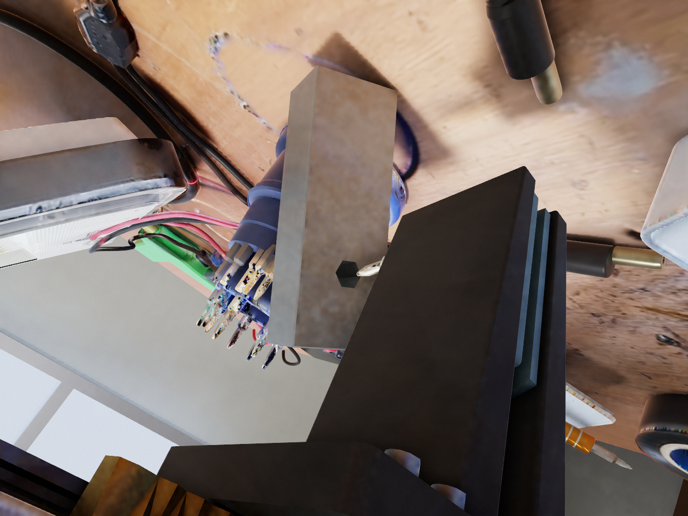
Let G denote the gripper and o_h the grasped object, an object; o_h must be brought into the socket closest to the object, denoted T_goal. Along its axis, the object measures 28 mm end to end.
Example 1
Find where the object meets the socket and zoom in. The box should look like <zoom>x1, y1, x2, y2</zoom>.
<zoom>320, 220, 420, 320</zoom>
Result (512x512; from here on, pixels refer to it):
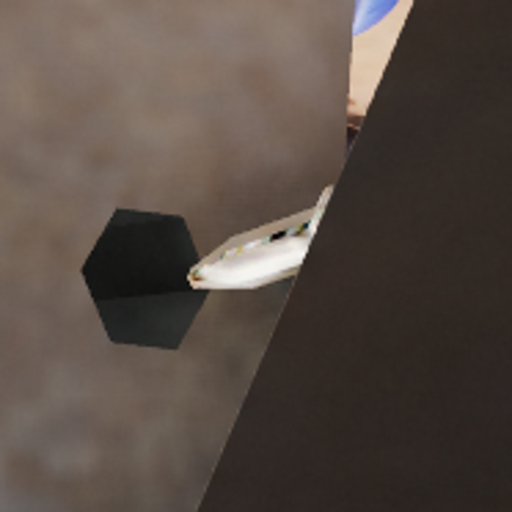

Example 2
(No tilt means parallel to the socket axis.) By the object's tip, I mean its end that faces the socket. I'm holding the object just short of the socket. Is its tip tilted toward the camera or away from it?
Toward the camera.

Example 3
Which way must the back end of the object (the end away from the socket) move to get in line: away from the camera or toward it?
Toward it

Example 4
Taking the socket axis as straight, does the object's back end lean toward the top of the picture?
yes

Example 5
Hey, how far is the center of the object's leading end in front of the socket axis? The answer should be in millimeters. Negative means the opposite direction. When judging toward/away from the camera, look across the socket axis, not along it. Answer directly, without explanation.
-1
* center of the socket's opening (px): (146, 279)
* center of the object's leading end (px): (192, 279)
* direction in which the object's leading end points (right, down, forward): [-0.69, 0.28, 0.66]
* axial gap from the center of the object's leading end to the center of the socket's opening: 3 mm
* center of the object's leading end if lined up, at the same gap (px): (174, 275)
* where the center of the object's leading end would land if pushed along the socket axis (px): (164, 283)
